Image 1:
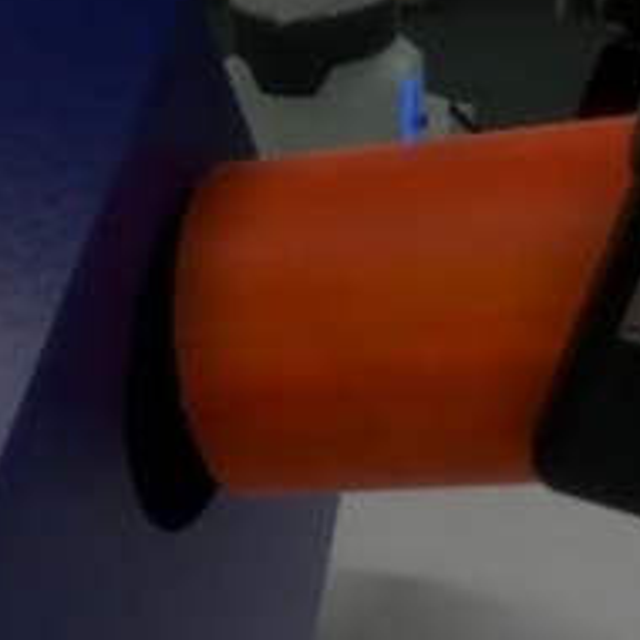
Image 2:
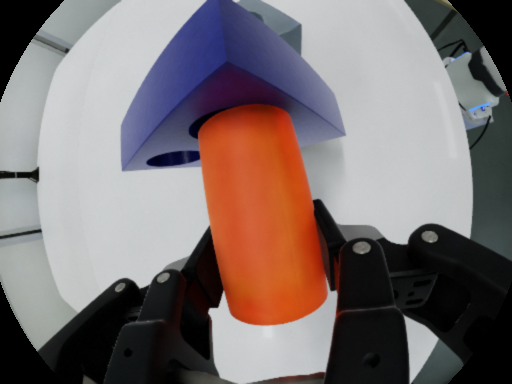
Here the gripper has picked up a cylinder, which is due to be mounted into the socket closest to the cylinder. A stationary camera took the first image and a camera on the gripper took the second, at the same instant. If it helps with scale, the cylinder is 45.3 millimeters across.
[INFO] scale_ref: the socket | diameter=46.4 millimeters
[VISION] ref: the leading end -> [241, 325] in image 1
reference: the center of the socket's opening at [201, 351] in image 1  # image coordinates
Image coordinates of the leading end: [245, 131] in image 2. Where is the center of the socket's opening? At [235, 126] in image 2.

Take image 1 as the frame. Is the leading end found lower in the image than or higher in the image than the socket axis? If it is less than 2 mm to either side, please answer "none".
higher
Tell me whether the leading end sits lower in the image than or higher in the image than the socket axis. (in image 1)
higher
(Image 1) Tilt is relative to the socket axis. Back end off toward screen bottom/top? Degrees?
Toward screen top, 8.7°
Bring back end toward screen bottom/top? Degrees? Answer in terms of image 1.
Toward screen bottom, 8.7°
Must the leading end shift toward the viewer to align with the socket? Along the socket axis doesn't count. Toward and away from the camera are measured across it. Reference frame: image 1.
yes
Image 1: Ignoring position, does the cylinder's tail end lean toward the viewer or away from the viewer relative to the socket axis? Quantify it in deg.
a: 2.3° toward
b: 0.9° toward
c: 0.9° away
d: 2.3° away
a
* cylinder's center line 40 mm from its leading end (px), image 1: [531, 301]
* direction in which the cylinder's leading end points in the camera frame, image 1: [-0.97, 0.11, 0.20]
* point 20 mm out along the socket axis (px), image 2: [241, 165]
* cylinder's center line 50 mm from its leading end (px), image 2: [266, 236]
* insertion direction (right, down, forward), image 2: [-0.17, -0.99, -0.01]
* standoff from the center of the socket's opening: 4.0 mm
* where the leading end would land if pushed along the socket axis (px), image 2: [244, 123]
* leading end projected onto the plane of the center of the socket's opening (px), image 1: [213, 323]
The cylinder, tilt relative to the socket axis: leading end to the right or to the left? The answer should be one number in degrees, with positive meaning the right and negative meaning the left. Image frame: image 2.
-1.2
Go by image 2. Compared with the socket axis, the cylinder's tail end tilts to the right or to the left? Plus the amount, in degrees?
right, 1.2°
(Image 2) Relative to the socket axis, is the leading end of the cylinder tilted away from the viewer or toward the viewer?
away
